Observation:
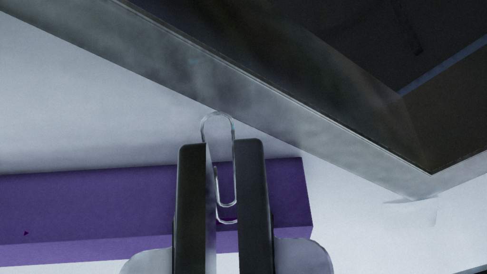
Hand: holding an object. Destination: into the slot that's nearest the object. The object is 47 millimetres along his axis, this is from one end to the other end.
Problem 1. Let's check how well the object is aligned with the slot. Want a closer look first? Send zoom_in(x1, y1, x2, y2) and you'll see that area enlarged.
zoom_in(170, 130, 290, 250)
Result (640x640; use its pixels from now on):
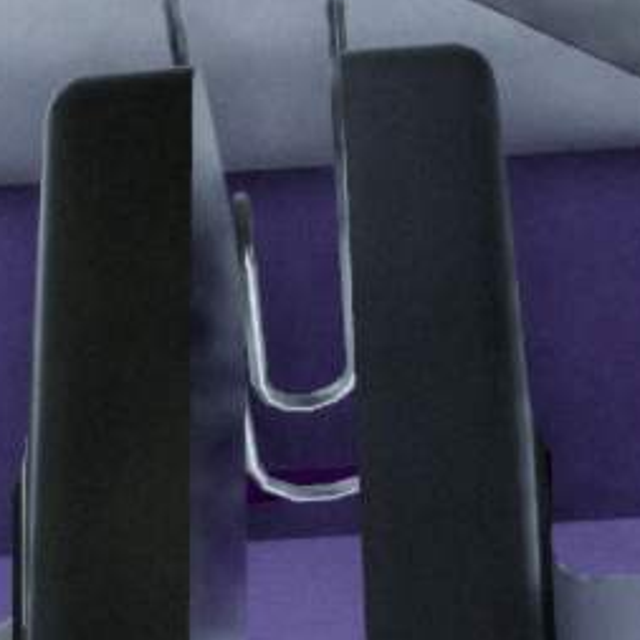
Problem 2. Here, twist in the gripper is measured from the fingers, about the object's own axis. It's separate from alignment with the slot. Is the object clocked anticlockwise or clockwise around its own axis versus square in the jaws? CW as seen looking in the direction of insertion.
anticlockwise
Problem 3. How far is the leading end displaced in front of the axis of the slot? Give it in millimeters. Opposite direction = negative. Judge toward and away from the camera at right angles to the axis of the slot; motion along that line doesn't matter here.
2
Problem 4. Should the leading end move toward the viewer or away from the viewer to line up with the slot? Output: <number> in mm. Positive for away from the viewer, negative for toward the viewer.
2
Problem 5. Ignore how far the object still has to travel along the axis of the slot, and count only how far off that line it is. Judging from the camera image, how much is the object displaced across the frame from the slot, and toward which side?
2 mm toward the right
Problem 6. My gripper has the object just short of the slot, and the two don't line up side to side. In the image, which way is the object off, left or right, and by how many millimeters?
Right, 2 mm
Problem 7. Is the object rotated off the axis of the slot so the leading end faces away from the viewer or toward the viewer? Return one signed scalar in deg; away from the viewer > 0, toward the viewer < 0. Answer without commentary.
-11.4
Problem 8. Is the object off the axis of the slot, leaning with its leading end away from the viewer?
no
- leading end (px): (331, 497)
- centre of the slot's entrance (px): (294, 485)
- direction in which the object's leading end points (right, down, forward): [0.04, 0.73, 0.68]
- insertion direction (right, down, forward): [0.03, 0.58, 0.81]
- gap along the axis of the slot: 1 mm
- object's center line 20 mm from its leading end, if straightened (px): (310, 345)
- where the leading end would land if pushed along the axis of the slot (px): (331, 503)
